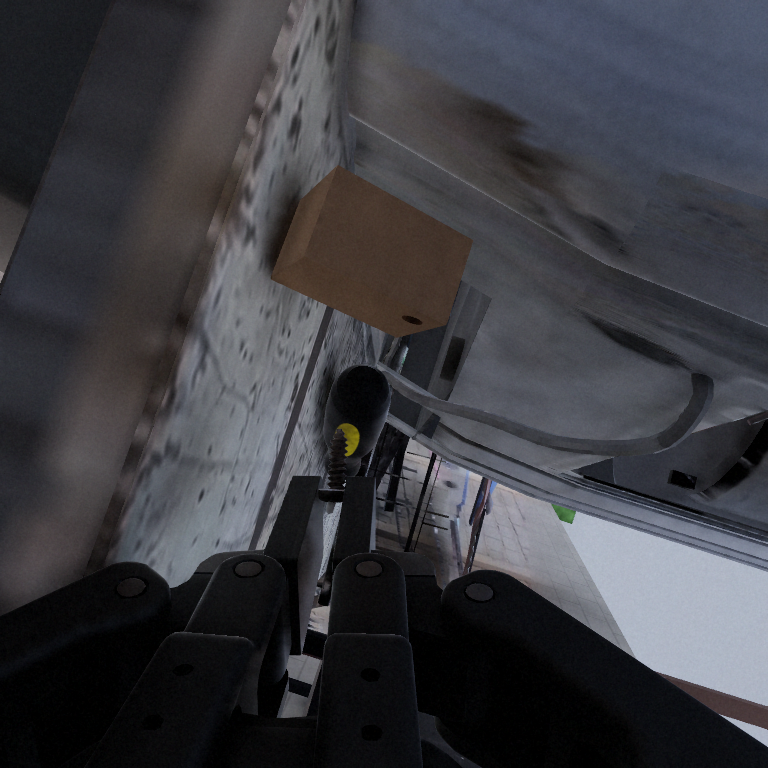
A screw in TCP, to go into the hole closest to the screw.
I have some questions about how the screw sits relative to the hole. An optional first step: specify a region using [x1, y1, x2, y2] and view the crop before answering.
[240, 230, 550, 540]
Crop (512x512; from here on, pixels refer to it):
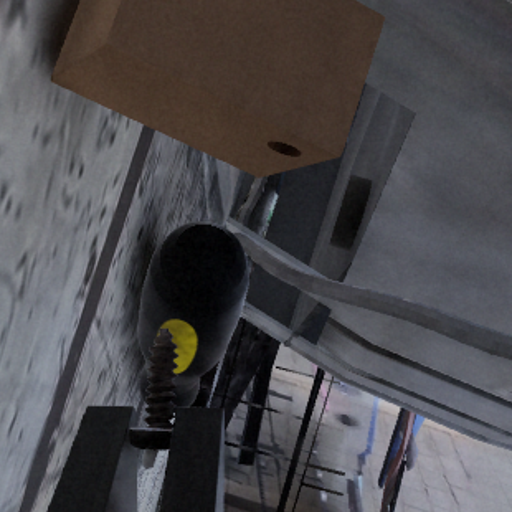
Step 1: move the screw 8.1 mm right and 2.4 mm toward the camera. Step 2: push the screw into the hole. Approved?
Not yet. Tilt the screw's rear end 15 degrees left, pivoting on its leading end. Then make that move, and push it straight in.
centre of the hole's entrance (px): (284, 149)
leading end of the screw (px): (164, 328)
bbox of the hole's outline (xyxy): [267, 141, 301, 156]
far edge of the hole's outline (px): (282, 154)
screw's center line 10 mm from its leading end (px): (159, 400)
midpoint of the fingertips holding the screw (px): (157, 469)
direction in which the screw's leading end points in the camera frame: [0.05, -0.98, 0.18]
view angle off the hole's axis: 73 degrees
